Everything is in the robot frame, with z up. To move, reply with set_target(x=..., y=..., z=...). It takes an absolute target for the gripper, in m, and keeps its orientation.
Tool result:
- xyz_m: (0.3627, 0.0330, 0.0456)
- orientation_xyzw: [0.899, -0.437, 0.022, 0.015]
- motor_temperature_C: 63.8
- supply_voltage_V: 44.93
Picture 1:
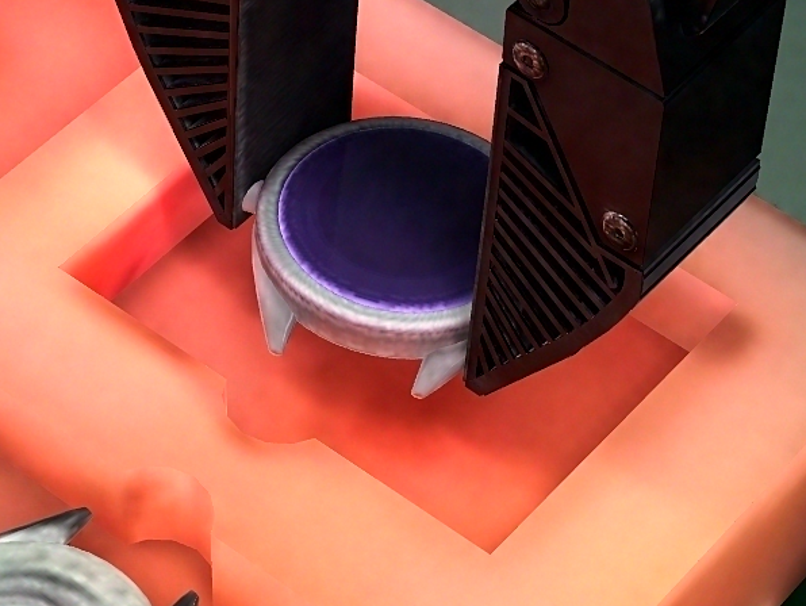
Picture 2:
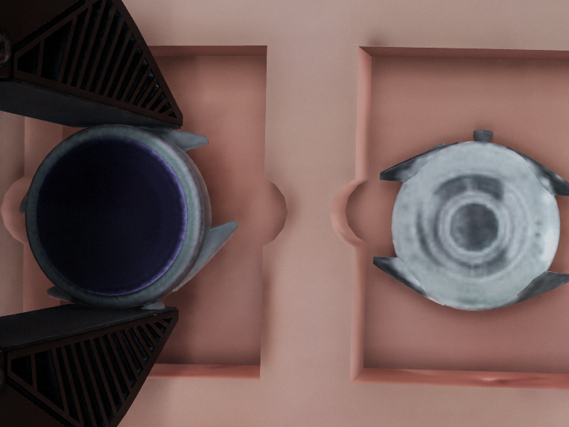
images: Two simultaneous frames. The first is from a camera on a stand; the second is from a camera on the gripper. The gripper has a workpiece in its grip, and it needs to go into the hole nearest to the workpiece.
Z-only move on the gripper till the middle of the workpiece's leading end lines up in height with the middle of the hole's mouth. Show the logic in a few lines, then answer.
Now at (0.3627, 0.0330, 0.0456)
Move by (0.0000, 0.0000, -0.0035)
x: 0.3627 + 0.0000 = 0.3627
y: 0.0330 + 0.0000 = 0.0330
z: 0.0456 - 0.0035 = 0.0421
Answer: set_target(x=0.3627, y=0.0330, z=0.0421)
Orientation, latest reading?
[0.899, -0.437, 0.022, 0.015]
